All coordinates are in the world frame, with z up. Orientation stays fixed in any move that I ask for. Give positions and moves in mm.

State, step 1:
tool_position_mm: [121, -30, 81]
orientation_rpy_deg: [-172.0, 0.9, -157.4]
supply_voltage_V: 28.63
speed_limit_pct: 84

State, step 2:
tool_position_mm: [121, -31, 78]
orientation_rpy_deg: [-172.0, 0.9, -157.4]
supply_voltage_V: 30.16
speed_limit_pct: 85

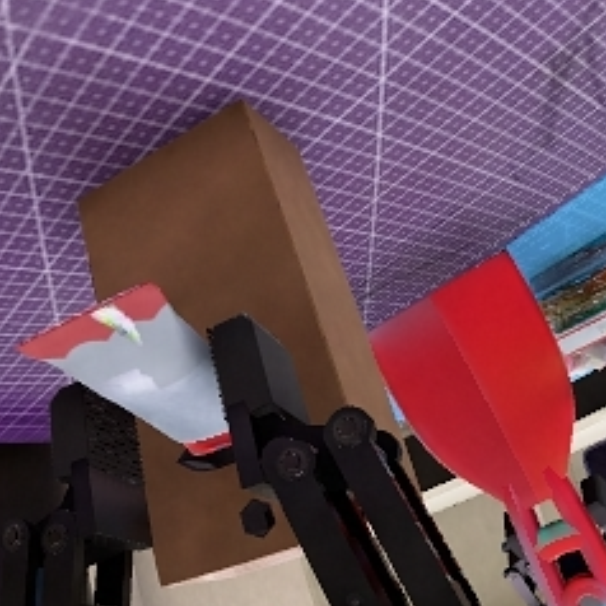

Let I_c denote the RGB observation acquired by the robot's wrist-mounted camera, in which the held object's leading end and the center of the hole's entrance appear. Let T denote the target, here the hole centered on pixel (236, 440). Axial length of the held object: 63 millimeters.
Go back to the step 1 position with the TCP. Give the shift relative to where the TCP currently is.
[0, 1, 3]
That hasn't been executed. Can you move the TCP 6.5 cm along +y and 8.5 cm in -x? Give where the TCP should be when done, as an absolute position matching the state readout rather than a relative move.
[36, 34, 78]
